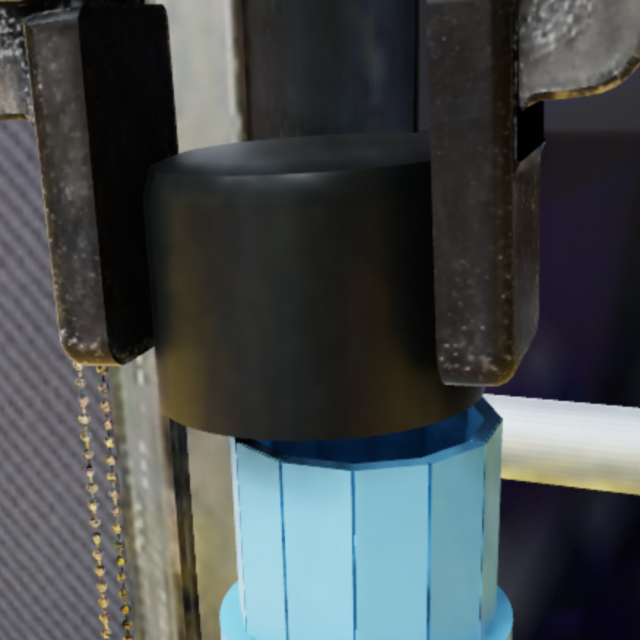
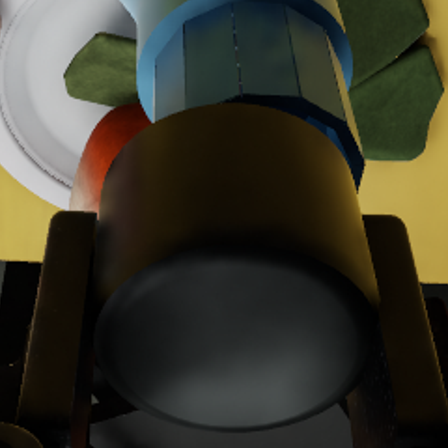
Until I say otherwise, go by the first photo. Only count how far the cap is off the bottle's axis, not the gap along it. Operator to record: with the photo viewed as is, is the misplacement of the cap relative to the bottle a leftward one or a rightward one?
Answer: Leftward
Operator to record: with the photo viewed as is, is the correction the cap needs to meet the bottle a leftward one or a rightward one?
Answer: Rightward
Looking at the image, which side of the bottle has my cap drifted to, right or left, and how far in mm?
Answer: Left, 5.0 mm
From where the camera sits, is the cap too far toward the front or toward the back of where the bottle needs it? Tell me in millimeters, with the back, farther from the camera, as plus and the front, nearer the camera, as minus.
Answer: -0.8 mm
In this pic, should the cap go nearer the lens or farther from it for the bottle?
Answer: Farther
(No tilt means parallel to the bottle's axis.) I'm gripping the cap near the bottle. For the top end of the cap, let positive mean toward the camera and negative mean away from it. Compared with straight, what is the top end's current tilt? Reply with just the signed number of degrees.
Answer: -3.4
